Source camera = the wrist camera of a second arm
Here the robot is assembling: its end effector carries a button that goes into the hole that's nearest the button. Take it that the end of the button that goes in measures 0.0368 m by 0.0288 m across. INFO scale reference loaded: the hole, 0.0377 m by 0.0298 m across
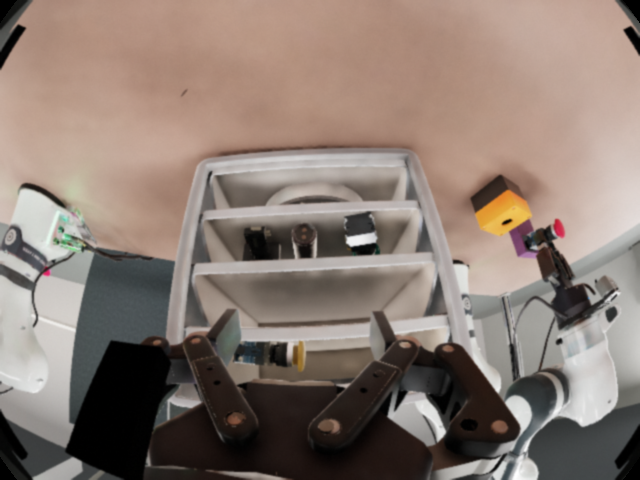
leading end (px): [530, 243]
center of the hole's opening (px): [529, 243]
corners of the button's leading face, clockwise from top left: [525, 235], [532, 237], [535, 250], [528, 249]
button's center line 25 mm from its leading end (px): [540, 238]
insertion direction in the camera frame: [-0.28, 0.46, 0.84]
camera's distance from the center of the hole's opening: 58.9 cm
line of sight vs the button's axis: 65°
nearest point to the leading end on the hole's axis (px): [529, 242]
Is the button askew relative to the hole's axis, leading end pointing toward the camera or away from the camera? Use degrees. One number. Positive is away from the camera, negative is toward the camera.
2
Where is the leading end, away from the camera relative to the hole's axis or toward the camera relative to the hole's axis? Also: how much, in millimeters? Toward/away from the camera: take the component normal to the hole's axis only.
Hard to tell from this view: somewhere between 6.0 mm toward and 16.0 mm away. I'd look again from closer, or from another side.
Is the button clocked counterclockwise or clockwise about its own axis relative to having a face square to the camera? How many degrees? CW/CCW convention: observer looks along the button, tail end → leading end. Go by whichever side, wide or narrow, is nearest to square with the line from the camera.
clockwise, 17°
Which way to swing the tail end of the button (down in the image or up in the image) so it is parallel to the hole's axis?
up
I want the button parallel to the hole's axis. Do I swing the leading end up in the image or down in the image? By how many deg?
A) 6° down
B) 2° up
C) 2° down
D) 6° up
A
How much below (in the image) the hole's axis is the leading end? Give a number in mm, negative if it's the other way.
1.5
